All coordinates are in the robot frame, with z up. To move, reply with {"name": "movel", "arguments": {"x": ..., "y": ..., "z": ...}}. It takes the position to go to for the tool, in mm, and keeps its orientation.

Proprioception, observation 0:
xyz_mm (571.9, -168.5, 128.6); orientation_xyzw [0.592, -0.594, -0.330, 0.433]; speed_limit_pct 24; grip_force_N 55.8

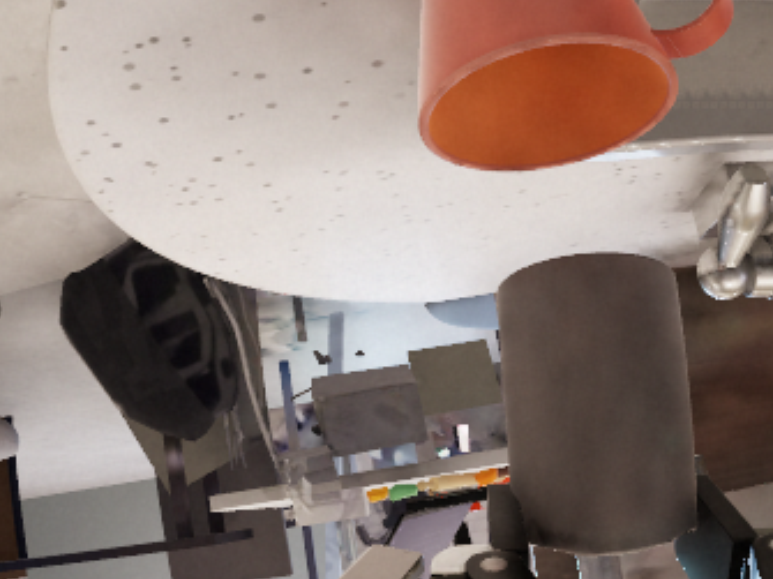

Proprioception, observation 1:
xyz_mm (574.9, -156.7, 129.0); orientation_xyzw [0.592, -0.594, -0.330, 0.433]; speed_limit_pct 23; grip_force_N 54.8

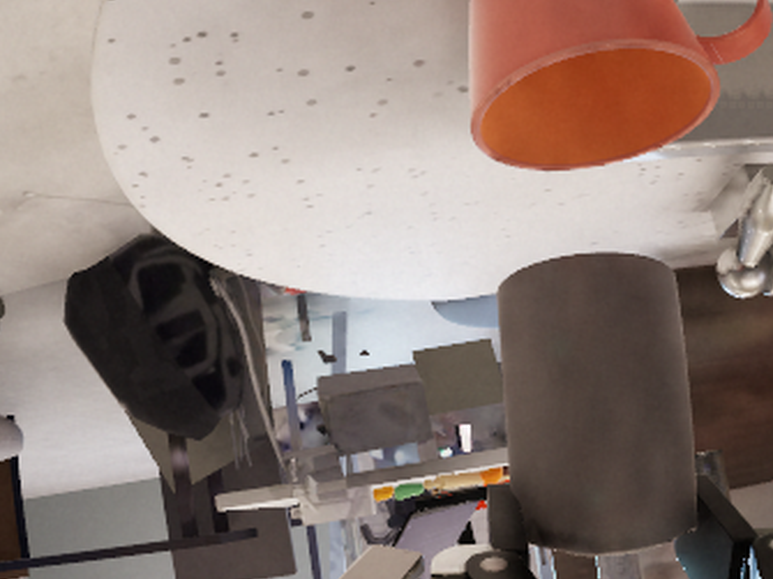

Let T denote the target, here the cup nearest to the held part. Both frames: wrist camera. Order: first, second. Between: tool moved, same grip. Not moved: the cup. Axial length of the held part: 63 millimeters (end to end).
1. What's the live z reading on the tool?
129.0

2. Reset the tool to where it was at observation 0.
{"name": "movel", "arguments": {"x": 571.9, "y": -168.5, "z": 128.6}}

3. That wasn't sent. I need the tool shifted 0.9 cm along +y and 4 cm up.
{"name": "movel", "arguments": {"x": 574.9, "y": -147.7, "z": 169.0}}
